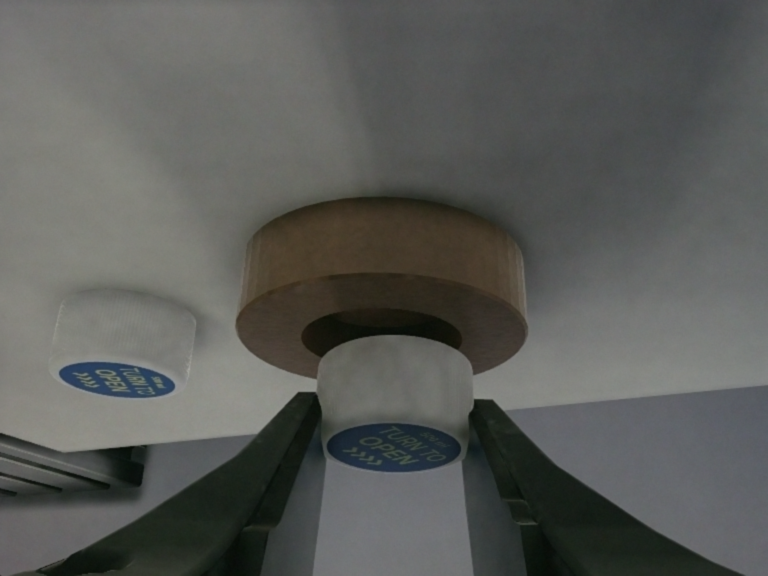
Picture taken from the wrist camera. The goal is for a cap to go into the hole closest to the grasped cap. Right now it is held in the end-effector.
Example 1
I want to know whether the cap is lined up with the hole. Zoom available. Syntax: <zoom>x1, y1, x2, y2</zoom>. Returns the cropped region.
<zoom>280, 220, 610, 550</zoom>
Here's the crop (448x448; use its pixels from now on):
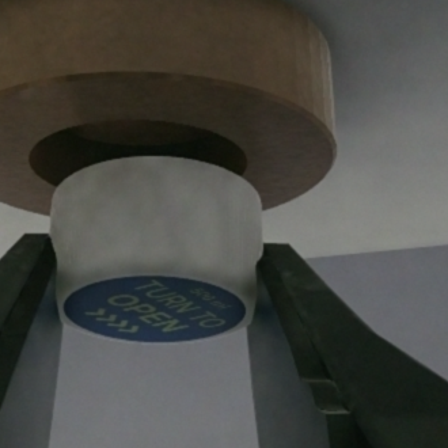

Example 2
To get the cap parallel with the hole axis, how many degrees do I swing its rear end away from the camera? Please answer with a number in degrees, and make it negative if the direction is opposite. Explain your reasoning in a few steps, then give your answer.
If it were straight, the cap would be seen about 70° from end-on
It's seen about 63° from end-on
Its rear end leans 70 - 63 = 7° towards the camera, so its leading end points away from the camera
Answer: 7

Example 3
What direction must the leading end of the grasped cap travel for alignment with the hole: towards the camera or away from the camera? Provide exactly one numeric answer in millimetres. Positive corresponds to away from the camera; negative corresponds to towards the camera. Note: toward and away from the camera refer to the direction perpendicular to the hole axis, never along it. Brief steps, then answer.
Leading end at (156, 206), hole at (137, 164)
Gap along the axis ≈ 4.7 mm
Pushed straight in, it lands at (156, 176)
Its miss has a component of 11.0 px away from the camera
Scale that way ≈ 2.54 px/mm
Offset = 11.0 / 2.54 = 4.3 mm
Answer: -4.3
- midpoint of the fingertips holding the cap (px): (154, 230)
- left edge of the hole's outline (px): (29, 163)
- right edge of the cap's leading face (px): (260, 208)
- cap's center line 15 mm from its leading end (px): (154, 305)
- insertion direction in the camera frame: [0.02, -0.90, 0.44]
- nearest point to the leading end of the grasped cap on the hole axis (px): (137, 195)
